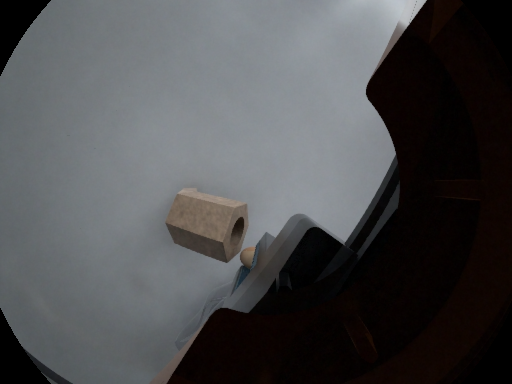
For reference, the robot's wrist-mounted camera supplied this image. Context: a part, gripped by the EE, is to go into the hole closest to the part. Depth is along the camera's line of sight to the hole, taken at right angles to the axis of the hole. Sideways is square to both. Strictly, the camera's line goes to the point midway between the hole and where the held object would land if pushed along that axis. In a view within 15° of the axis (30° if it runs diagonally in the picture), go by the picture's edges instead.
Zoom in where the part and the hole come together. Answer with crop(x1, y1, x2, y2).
crop(190, 200, 300, 310)
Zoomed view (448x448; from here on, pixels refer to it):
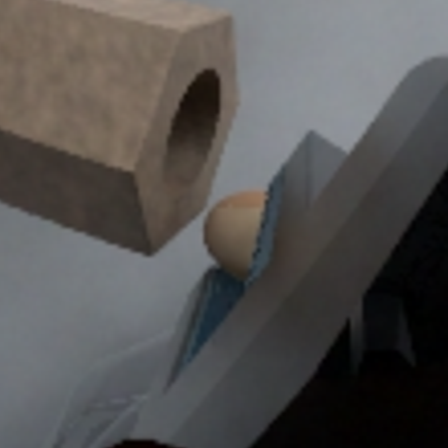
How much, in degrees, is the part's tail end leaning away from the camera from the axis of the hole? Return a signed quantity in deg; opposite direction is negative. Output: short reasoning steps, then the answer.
If it were straight, the part would be seen about 73° from end-on
It's seen about 71° from end-on
Its tail end leans 73 - 71 = 2° nearer to the camera, so its leading end points further from the camera
Final answer: -2
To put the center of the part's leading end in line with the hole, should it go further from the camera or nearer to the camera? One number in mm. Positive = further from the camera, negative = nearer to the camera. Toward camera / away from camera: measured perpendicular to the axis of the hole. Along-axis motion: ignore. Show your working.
Leading end at [206, 220], hole at [194, 132]
Gap along the axis ≈ 3.0 mm
Pushed straight in, it lands at [186, 213]
Its miss has a component of 15.3 px further from the camera
Scale that way ≈ 2.47 px/mm
Offset = 15.3 / 2.47 = 6.2 mm
Final answer: -6.2
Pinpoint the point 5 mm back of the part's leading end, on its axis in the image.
[240, 230]
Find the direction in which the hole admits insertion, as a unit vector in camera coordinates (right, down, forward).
[-0.94, -0.18, 0.29]
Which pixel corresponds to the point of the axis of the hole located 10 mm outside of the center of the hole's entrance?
[266, 151]
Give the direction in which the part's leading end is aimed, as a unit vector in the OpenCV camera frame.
[-0.93, -0.18, 0.33]
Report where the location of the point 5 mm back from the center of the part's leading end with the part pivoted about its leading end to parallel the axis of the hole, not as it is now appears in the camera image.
[241, 230]
